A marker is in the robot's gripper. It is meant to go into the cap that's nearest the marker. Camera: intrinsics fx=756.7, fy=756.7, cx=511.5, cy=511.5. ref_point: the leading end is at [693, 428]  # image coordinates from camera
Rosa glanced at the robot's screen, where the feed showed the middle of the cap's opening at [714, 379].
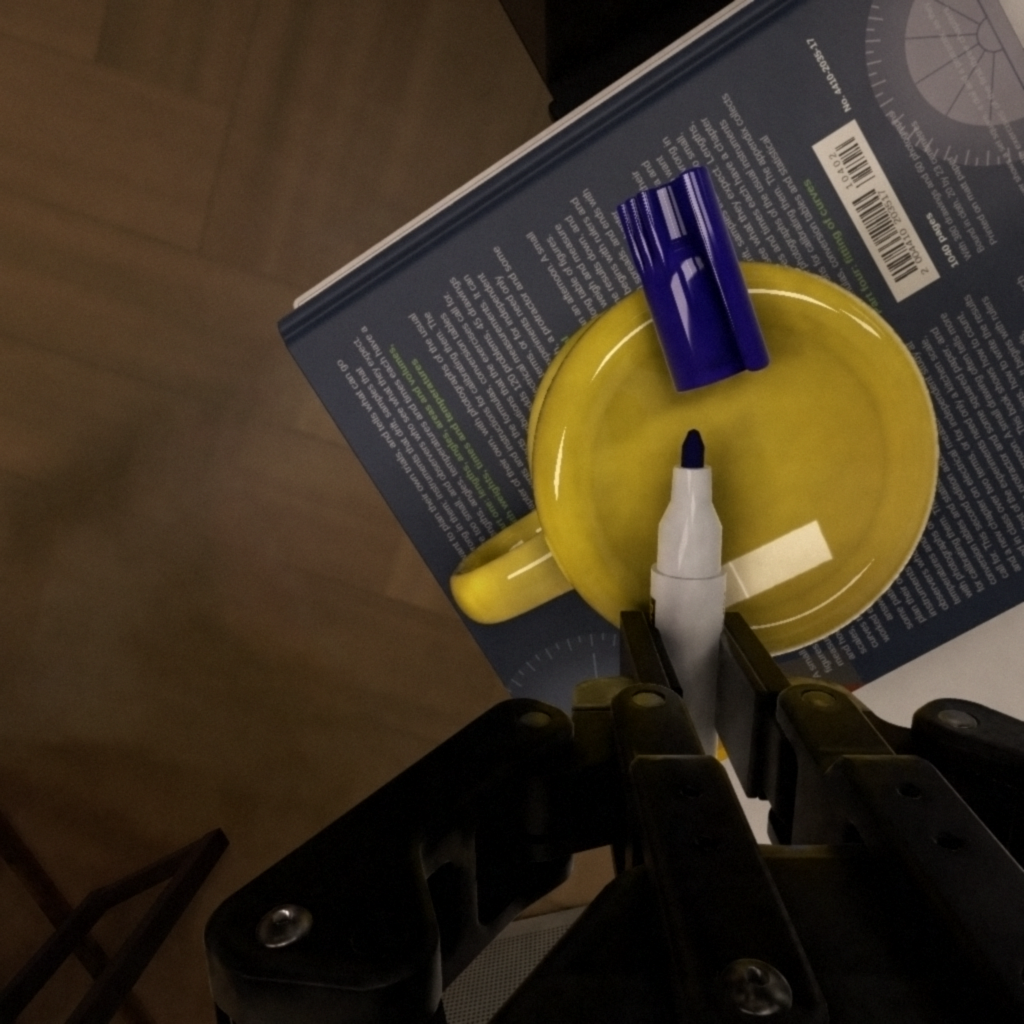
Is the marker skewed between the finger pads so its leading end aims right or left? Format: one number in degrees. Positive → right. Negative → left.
0.0

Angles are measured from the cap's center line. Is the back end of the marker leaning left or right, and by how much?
Left, 19.8°

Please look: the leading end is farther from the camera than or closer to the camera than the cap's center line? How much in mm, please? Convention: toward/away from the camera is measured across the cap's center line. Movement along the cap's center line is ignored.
Can't tell exactly from this view: somewhere between 8.0 mm closer and 3.0 mm farther. A closer look or another angle would help.
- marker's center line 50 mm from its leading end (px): [684, 667]
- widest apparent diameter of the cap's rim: 70 px
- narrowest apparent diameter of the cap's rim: 5 px
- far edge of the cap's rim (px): [713, 377]
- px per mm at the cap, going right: 5.3
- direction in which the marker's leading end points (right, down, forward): [-0.01, -0.98, -0.22]
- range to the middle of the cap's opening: 15.7 cm
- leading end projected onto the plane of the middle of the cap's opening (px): [682, 393]
